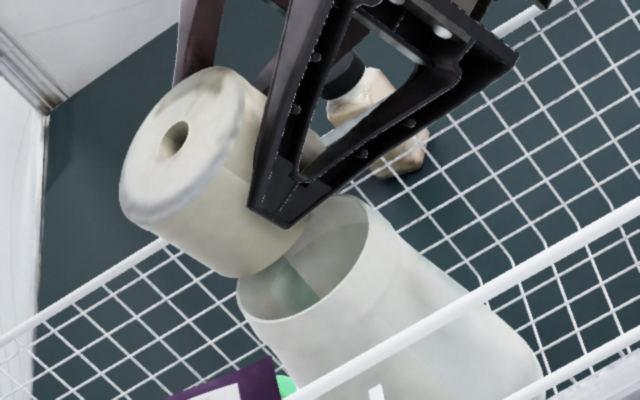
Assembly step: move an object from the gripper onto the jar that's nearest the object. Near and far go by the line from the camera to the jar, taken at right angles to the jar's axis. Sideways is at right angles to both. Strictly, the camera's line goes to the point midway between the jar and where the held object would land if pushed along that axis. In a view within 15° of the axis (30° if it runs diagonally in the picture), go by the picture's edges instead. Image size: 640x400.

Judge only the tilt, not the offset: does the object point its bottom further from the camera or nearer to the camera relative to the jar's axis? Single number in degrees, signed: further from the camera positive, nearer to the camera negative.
+2

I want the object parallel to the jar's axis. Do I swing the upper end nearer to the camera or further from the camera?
Further

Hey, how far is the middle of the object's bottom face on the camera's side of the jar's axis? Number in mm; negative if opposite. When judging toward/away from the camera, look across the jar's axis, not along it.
-25.7

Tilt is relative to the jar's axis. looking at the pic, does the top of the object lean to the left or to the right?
left

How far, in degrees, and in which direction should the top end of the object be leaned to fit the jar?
11° to the right

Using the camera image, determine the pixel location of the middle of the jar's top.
(302, 256)

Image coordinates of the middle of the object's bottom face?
(264, 201)

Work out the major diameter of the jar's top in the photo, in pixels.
165

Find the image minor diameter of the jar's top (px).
92

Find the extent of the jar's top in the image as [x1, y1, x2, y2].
[234, 191, 372, 323]

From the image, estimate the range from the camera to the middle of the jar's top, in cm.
40.3 cm

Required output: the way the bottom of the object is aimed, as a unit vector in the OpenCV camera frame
[0.67, 0.47, 0.57]

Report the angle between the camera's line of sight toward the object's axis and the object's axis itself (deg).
57

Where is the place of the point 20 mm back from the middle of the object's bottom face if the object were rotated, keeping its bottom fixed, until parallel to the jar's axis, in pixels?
(223, 156)
